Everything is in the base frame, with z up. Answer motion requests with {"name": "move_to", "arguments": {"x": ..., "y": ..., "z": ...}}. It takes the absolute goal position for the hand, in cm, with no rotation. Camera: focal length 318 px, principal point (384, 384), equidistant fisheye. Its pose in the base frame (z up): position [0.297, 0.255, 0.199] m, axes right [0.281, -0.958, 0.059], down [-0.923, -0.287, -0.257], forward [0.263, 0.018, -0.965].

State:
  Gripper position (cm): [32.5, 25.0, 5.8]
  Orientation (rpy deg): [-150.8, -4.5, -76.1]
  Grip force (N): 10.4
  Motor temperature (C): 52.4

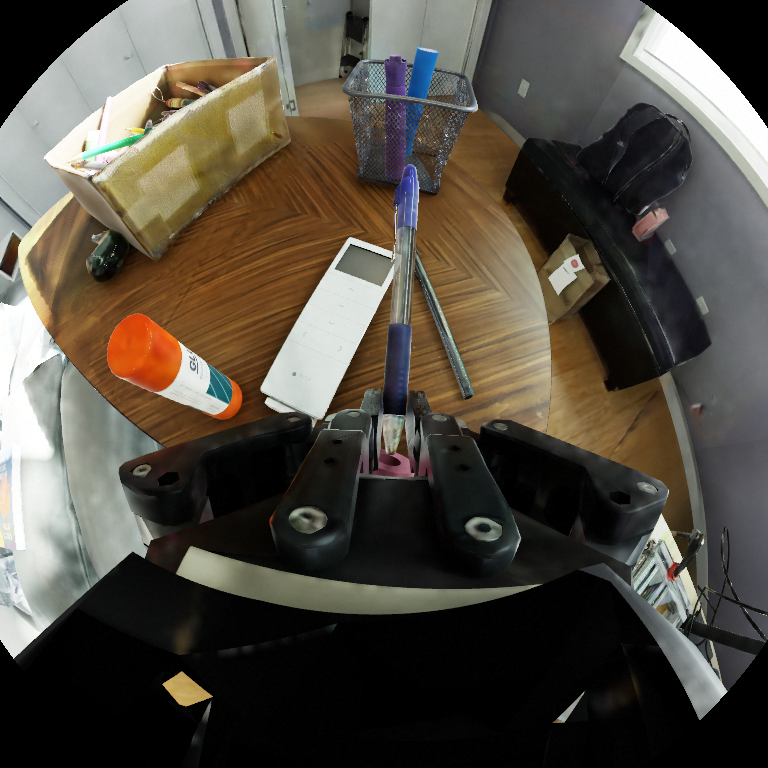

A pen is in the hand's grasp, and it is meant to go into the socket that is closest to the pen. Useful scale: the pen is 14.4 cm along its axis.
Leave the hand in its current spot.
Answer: {"name": "move_to", "arguments": {"x": 32.5, "y": 25.0, "z": 5.8}}
